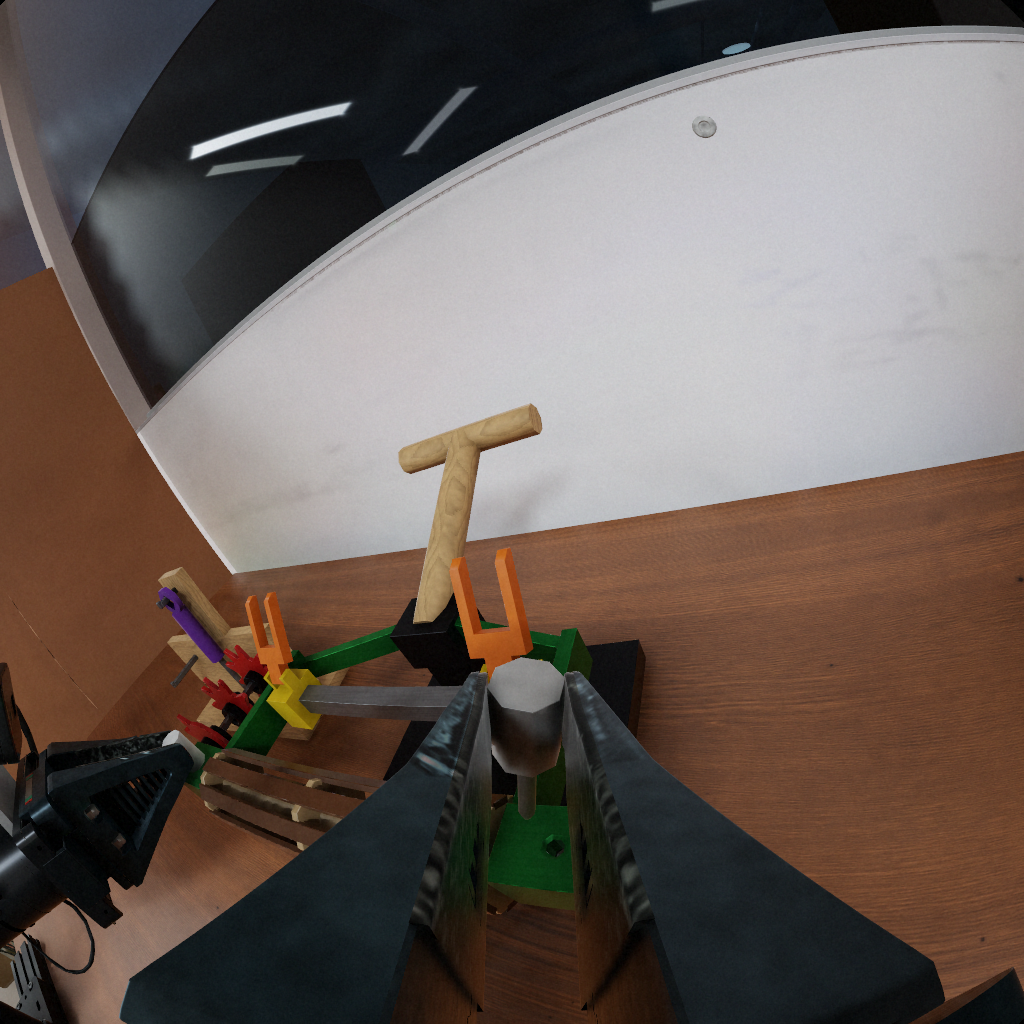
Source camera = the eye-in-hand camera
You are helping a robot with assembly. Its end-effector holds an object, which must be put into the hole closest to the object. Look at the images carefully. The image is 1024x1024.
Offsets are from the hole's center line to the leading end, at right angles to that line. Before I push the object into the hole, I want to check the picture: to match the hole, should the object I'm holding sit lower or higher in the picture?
lower

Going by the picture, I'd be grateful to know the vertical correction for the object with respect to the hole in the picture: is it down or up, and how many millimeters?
Down, 1.6 mm

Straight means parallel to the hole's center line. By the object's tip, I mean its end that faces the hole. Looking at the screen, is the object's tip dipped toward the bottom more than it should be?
Yes

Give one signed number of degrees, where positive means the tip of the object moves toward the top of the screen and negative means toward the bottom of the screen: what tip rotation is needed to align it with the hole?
2

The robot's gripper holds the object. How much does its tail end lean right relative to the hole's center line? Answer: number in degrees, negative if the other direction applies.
23

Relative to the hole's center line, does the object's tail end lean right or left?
Right
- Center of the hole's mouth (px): [554, 846]
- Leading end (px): [527, 817]
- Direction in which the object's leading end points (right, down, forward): [0.02, 0.89, 0.45]
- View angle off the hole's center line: 30°
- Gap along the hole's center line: 19.5 mm
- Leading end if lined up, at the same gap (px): [528, 822]
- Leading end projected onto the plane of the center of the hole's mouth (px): [552, 842]
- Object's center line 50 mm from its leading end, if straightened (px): [429, 714]
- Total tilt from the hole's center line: 23°
